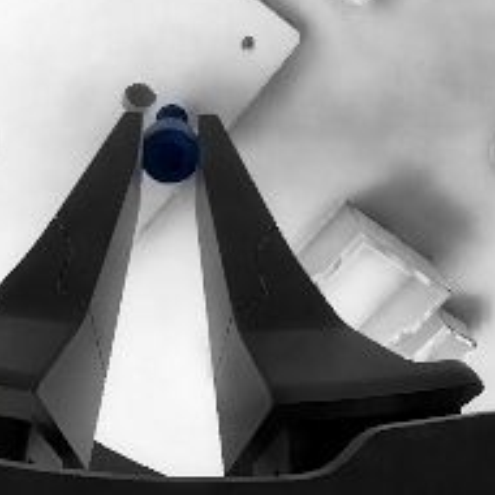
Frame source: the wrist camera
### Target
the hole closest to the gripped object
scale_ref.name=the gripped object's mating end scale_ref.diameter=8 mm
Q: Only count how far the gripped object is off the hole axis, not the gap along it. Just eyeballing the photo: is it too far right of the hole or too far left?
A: It's too far right.
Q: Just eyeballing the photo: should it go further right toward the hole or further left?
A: It should go further left.
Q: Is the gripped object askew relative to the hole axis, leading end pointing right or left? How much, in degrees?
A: 0°
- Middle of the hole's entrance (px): (139, 100)
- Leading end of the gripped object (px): (171, 118)
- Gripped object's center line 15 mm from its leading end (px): (170, 137)
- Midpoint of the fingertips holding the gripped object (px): (166, 127)
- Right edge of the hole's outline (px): (156, 104)
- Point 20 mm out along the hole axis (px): (132, 123)
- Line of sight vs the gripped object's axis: 17°
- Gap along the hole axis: 4 mm
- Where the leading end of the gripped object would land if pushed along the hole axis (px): (172, 114)
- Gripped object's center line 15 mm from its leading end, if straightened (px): (170, 137)
